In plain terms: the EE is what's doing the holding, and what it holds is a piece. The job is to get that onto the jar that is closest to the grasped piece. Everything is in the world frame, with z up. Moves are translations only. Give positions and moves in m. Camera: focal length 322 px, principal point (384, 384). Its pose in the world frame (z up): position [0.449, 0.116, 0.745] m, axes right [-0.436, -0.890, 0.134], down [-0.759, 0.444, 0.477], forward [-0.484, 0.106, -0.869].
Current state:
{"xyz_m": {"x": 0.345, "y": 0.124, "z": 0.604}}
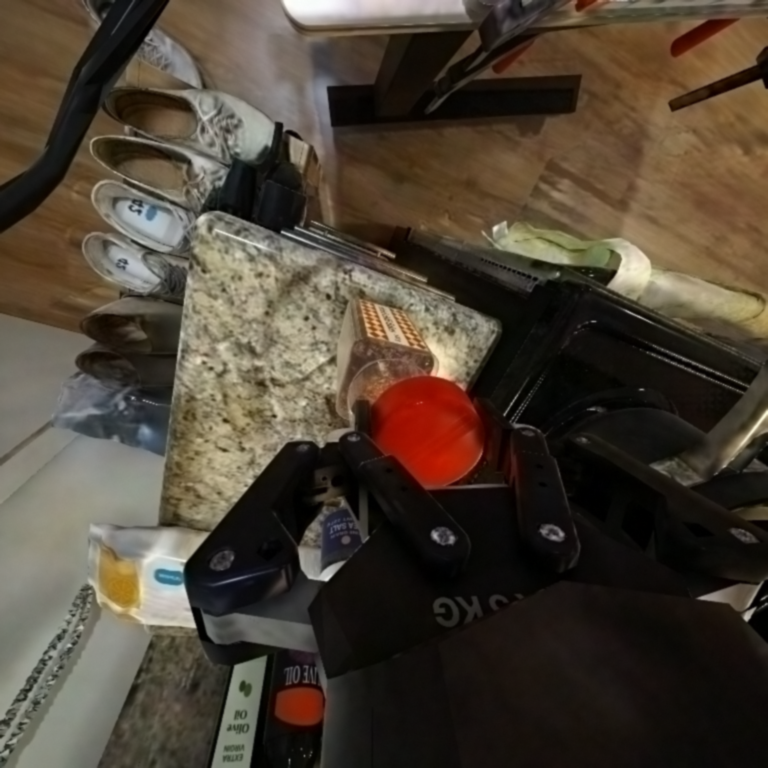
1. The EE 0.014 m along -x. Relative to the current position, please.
{"x": -0.014, "y": 0.000, "z": 0.000}
